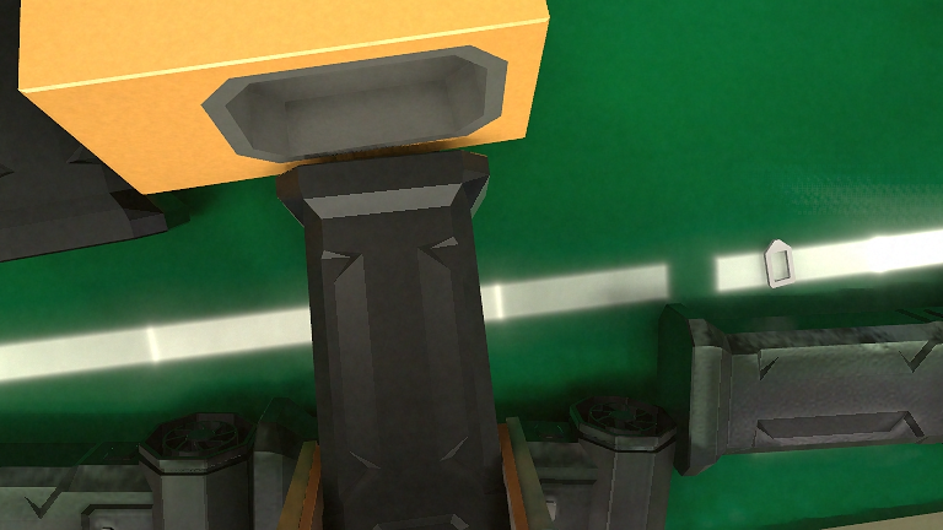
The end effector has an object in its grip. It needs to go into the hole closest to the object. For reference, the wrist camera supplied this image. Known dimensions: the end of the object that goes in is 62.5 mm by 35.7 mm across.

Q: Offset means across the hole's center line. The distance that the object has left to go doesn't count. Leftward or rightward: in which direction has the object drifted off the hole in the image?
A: Rightward

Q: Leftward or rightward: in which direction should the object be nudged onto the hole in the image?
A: Leftward

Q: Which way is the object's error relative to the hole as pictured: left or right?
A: Right

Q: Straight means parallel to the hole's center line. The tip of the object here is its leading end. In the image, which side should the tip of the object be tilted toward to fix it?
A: Left

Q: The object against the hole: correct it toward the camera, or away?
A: toward the camera

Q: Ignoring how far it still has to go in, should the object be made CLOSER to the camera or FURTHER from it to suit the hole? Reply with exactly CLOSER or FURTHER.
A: CLOSER

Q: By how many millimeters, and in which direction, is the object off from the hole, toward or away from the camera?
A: 33.2 mm away from the camera

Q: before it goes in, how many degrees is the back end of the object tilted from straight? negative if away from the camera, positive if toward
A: -6°
